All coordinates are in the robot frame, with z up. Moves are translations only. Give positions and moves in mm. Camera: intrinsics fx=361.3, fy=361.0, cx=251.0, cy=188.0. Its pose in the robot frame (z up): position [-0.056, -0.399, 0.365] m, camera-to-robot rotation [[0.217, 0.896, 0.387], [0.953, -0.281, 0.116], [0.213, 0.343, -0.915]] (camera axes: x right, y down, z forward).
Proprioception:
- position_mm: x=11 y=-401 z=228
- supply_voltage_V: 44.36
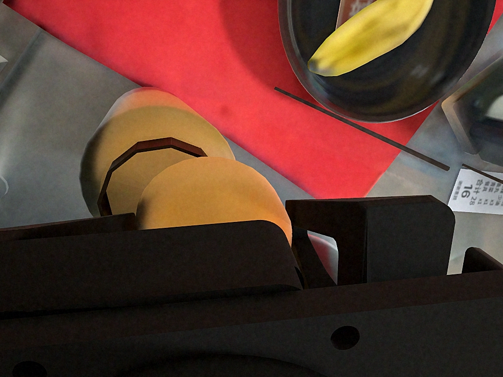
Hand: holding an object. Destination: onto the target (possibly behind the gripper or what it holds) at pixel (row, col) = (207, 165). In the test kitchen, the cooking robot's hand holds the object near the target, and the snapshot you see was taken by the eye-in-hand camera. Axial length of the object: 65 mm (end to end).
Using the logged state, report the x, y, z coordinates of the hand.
x=11 y=-401 z=228
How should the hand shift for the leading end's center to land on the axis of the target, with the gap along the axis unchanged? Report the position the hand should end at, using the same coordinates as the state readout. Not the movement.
x=2 y=-418 z=228
